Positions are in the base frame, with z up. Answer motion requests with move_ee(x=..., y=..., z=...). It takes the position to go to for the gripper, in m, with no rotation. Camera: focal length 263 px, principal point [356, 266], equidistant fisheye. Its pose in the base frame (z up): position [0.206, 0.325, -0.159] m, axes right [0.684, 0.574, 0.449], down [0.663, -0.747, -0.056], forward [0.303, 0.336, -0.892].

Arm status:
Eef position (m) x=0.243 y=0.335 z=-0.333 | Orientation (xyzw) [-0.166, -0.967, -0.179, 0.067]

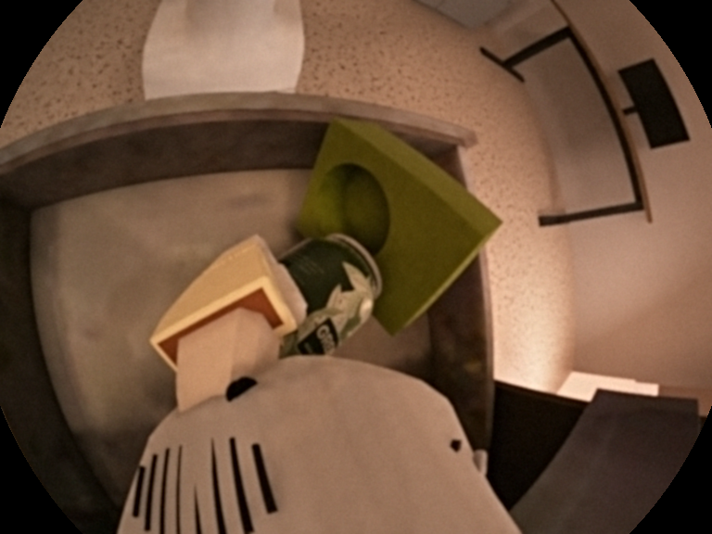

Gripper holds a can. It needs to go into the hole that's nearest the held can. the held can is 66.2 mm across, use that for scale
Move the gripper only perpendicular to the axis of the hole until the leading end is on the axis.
move_ee(x=0.212, y=0.355, z=-0.325)
